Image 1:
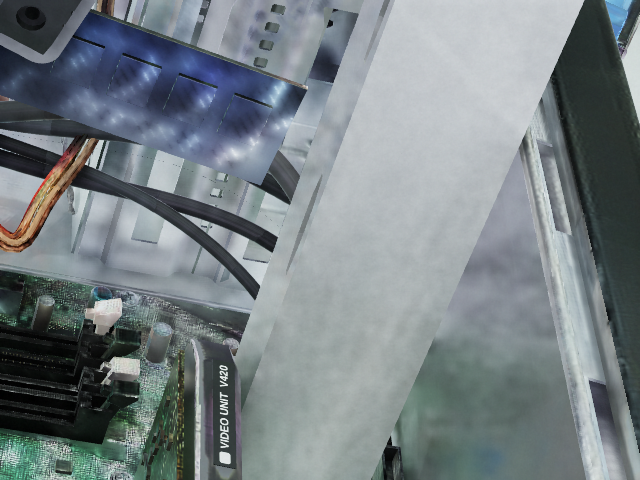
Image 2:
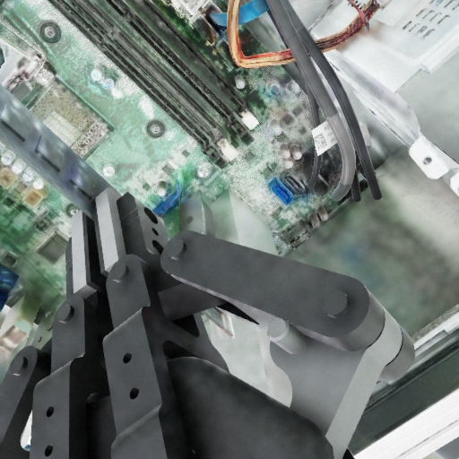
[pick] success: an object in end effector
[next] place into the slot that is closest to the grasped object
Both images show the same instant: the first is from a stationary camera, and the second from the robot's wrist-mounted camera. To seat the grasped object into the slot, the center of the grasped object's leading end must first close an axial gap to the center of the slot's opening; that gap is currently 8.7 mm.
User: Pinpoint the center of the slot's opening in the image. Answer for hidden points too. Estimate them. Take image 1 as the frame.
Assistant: (303, 225)
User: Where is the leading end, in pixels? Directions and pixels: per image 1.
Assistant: (283, 136)
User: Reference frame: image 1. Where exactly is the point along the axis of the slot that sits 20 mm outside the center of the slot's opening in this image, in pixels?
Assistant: (221, 209)
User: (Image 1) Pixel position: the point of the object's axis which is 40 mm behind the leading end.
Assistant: (121, 79)
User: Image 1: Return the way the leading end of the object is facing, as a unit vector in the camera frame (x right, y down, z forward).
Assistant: [0.93, 0.32, 0.21]
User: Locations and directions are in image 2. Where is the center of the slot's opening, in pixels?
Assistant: (219, 317)
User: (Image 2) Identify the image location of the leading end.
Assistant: (227, 312)
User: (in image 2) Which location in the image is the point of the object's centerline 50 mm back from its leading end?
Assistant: (145, 239)
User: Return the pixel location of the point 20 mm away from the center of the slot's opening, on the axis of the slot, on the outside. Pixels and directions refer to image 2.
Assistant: (187, 292)
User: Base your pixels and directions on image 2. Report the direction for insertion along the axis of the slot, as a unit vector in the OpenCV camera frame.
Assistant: [0.68, 0.61, 0.40]
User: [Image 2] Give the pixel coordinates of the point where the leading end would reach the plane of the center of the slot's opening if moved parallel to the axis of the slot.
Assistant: (242, 323)
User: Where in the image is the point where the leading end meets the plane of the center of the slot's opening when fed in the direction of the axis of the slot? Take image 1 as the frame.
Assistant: (319, 143)
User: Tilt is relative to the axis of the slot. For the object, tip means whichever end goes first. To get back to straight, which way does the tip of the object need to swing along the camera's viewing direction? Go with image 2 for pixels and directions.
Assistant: Toward the camera
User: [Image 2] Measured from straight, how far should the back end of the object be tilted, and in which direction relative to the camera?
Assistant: 8°, away from the camera
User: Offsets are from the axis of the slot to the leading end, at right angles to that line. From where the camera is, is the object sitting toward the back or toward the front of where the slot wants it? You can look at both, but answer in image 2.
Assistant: front
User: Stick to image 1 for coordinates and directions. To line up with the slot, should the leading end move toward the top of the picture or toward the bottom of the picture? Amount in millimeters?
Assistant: Down, 19.4 mm
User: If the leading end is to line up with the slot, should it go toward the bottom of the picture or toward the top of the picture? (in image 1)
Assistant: Down
